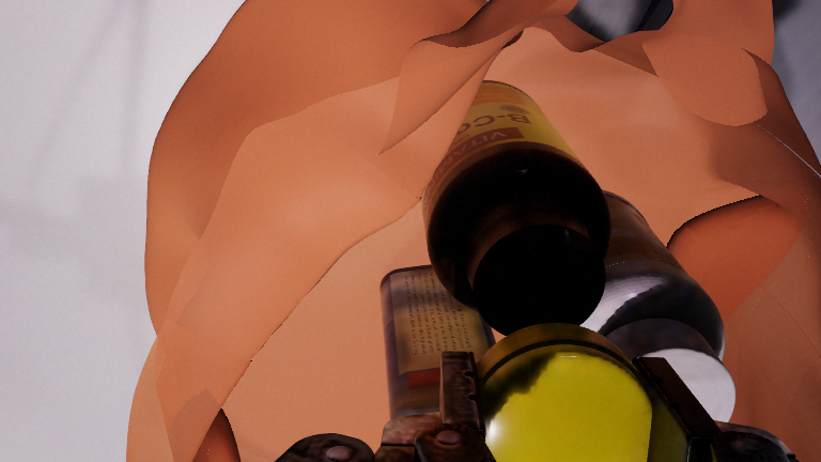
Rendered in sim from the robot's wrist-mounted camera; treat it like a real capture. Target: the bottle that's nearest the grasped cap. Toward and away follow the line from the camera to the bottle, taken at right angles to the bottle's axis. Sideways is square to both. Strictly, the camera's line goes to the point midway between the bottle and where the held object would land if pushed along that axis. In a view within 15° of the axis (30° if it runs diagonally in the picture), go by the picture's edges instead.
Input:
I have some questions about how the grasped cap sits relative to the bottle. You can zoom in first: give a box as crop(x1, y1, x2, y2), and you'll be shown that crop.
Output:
crop(380, 112, 730, 462)
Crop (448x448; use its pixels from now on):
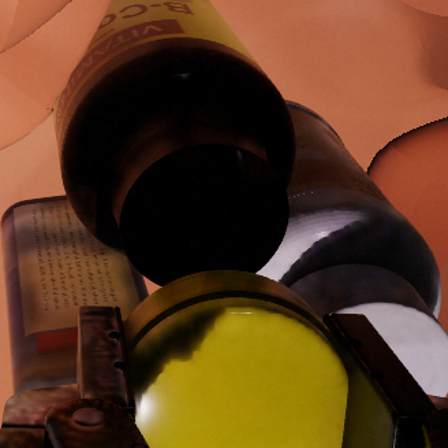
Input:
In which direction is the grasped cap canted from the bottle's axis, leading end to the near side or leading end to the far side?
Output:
Far side
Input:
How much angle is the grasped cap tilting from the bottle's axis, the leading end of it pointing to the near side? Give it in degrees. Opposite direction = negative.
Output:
-11
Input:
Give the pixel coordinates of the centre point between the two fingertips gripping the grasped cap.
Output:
(215, 360)
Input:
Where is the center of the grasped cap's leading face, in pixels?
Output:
(220, 375)
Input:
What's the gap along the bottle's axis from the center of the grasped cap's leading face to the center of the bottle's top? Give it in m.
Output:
0.0176 m
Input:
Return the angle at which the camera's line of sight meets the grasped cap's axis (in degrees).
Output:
29
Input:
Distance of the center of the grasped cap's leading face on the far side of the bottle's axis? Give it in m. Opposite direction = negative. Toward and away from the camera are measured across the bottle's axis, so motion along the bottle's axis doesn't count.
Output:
+0.0201
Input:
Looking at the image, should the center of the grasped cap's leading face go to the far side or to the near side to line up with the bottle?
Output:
Near side
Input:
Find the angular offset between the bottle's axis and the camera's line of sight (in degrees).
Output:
31
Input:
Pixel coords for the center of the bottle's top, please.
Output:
(204, 221)
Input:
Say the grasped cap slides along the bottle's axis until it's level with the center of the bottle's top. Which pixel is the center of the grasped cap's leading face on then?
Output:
(200, 317)
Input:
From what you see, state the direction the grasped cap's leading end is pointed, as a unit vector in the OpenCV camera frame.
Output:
[0.02, -0.25, 0.97]
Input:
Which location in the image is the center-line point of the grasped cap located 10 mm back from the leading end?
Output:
(230, 404)
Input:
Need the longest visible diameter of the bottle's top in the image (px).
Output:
172
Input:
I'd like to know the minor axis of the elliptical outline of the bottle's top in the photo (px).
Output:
147
